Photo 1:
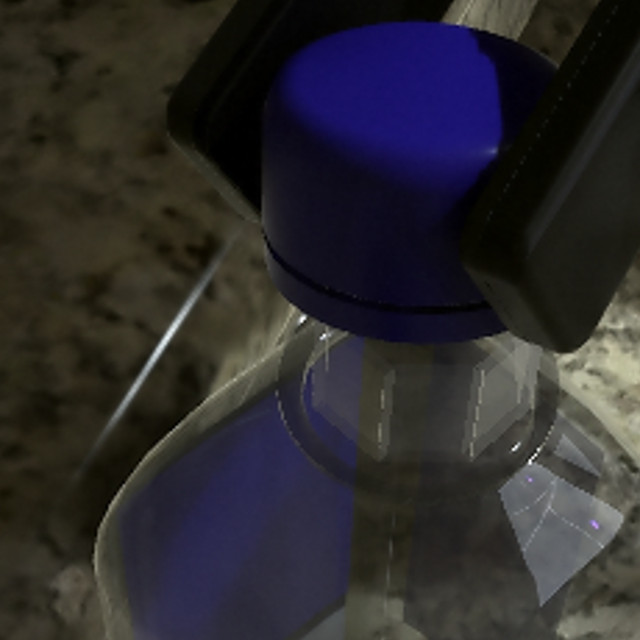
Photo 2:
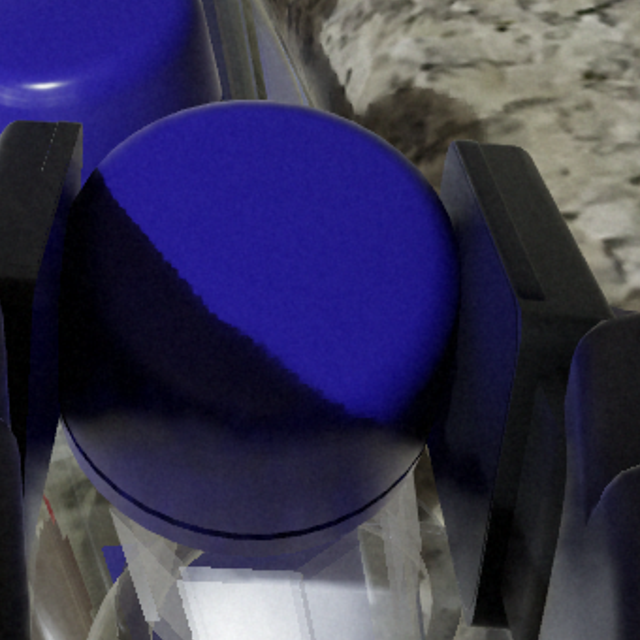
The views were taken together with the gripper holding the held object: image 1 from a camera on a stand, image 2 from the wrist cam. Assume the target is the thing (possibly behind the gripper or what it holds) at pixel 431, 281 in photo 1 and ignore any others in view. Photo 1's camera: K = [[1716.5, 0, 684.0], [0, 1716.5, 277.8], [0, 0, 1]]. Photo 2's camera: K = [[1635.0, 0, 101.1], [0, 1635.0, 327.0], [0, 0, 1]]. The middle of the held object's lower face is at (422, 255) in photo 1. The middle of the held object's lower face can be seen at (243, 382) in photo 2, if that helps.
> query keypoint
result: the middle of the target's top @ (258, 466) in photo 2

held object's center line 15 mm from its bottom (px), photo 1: (426, 123)
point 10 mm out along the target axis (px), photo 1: (438, 220)
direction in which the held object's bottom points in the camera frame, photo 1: [-0.11, 0.83, 0.54]
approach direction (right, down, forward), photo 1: [-0.18, 0.62, 0.77]
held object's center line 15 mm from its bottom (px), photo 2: (257, 282)
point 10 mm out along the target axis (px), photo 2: (240, 385)
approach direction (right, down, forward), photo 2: [0.21, 0.70, 0.68]
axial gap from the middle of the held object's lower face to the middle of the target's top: 7 mm
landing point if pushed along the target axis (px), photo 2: (256, 441)
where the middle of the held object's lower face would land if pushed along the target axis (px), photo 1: (417, 299)
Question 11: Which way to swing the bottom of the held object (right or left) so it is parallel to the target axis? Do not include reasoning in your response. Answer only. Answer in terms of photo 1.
left
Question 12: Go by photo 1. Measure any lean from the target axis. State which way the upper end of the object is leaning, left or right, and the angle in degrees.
Left, 3 degrees
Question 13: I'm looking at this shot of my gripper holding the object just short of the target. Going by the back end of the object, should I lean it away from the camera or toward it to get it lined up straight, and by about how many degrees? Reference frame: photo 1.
Toward the camera, 18°
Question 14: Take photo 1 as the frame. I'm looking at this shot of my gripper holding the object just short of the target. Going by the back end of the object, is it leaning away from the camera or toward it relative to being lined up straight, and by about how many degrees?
Away from the camera, 18°
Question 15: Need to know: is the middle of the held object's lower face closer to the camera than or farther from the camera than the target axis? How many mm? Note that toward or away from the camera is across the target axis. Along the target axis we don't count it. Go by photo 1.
3 mm closer
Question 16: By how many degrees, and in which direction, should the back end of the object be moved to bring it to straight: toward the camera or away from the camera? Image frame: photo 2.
16°, away from the camera
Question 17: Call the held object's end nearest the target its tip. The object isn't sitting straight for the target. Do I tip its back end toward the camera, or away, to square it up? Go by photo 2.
Away
